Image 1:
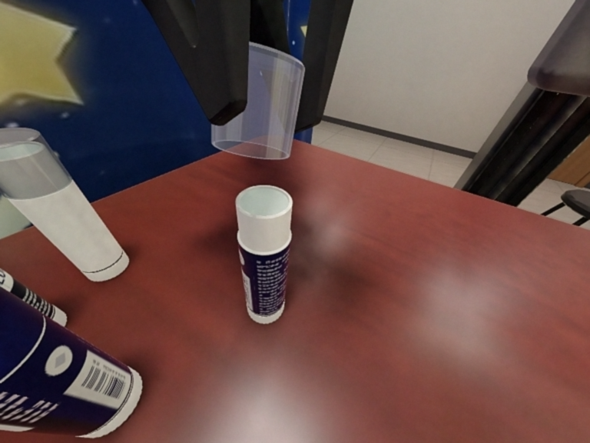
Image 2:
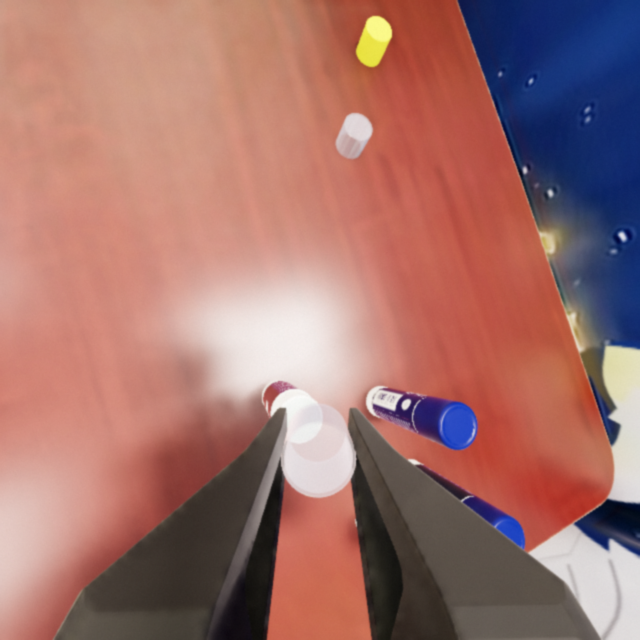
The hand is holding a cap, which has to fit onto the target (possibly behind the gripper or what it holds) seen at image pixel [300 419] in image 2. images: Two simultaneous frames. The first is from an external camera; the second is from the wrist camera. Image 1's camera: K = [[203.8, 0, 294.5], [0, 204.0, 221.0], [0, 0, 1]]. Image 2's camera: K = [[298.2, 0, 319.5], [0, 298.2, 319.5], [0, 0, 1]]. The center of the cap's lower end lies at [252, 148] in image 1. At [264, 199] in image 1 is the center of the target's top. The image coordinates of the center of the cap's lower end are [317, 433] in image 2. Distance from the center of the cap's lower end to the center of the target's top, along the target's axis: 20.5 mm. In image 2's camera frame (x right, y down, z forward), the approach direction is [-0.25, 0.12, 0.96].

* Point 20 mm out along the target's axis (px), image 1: [263, 150]
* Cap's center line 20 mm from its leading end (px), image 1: [258, 76]
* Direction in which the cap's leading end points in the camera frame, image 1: [-0.19, 0.87, 0.46]
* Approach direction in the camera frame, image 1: [-0.09, 0.75, 0.66]
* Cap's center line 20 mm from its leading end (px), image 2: [318, 454]
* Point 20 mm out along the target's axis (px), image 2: [309, 428]
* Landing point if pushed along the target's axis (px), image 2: [306, 423]
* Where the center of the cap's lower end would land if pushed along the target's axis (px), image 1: [255, 199]

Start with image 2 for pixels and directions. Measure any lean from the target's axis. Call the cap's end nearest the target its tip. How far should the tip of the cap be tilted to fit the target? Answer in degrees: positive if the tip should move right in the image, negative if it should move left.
-13°

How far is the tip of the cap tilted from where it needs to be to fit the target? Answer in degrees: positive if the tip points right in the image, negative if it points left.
+13°

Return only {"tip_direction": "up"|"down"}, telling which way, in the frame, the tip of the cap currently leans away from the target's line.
{"tip_direction": "up"}

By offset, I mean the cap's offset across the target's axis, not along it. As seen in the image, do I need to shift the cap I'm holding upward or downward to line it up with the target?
upward

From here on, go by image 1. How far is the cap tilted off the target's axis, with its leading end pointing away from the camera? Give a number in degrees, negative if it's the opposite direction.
-12

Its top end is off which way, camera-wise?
Away from the camera.
